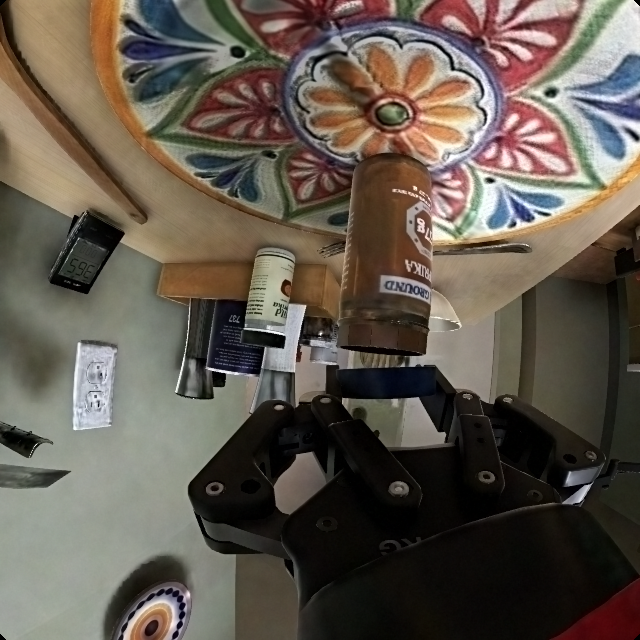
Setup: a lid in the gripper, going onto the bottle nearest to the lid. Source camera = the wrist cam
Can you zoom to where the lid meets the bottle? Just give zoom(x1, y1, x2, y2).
zoom(300, 270, 470, 440)
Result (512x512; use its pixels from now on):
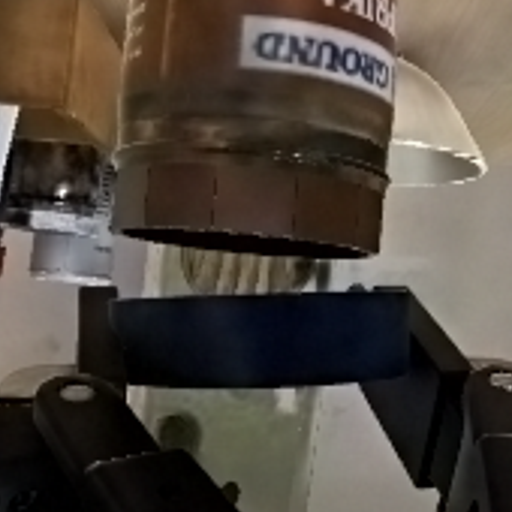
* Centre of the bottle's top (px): (243, 246)
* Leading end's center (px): (259, 297)
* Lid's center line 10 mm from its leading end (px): (260, 356)
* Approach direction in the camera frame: [0.12, -0.98, 0.14]
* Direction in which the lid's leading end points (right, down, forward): [0.00, -0.98, 0.18]
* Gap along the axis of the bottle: 8.0 mm
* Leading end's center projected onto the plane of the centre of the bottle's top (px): (264, 249)

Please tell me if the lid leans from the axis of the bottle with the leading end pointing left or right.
Left

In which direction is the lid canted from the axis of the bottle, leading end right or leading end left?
Left

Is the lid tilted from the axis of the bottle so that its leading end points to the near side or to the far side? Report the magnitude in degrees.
Far side, 1 degree

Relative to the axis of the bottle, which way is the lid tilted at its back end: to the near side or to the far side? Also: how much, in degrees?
Near side, 1 degree
